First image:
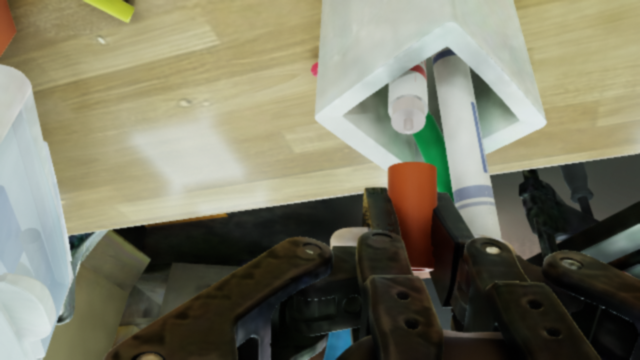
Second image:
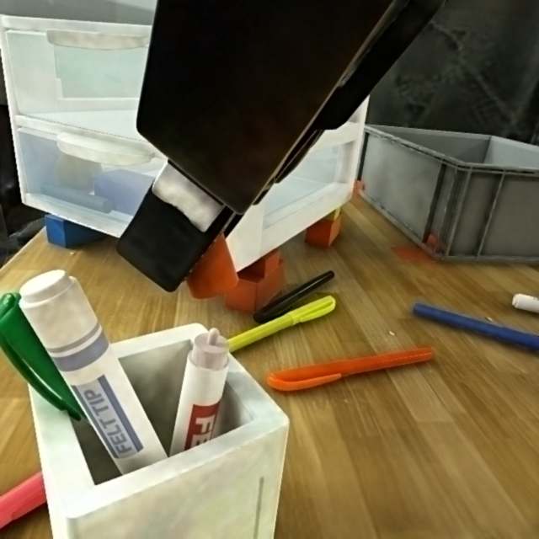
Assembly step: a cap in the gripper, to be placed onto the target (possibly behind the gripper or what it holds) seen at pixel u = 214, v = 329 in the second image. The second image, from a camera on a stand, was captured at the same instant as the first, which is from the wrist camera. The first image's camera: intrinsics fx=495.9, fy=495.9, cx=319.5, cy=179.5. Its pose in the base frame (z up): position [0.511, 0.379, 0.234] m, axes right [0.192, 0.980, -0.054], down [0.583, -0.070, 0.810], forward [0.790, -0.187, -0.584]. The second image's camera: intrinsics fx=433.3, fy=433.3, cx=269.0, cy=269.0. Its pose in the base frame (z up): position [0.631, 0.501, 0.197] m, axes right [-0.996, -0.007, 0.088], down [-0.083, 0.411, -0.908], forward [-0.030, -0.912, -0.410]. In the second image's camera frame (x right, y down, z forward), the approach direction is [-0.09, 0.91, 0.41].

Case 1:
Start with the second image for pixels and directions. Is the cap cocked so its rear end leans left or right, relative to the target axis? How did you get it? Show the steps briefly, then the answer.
Leading end at (214, 287)
10 mm back along its center line: (204, 258)
If it were straight, that would be at (216, 258)
The difference has a component of 11.3 px left
At about 3.27 px/mm, that's 11.3 / 3.27 = 3.5 mm
Its rear end leans asin(3.5 / 10) = 20° that way, so its leading end points right
=> Left
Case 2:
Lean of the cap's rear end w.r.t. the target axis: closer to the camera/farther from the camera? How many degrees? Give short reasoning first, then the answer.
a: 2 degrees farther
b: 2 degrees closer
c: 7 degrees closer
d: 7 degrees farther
If it were straight, the cap would be seen about 63° from end-on
It's seen about 70° from end-on
Its rear end leans 70 - 63 = 7° farther from the camera, so its leading end points closer to the camera
=> d
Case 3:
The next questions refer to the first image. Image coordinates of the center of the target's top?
(408, 131)
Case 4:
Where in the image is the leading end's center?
(411, 168)
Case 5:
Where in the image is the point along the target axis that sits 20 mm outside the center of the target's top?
(411, 178)
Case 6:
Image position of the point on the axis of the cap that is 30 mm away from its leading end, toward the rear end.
(412, 260)
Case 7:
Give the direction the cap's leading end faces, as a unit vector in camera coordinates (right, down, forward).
[0.04, -0.97, 0.26]
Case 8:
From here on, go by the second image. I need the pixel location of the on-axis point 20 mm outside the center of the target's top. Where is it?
(216, 275)
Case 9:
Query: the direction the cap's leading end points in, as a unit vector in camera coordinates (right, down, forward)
[0.27, 0.90, 0.34]
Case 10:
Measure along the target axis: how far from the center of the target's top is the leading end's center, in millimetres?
15.8 mm
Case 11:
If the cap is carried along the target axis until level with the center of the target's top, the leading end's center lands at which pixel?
(213, 329)
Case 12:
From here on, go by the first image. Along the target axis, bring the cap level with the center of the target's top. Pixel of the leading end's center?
(409, 132)
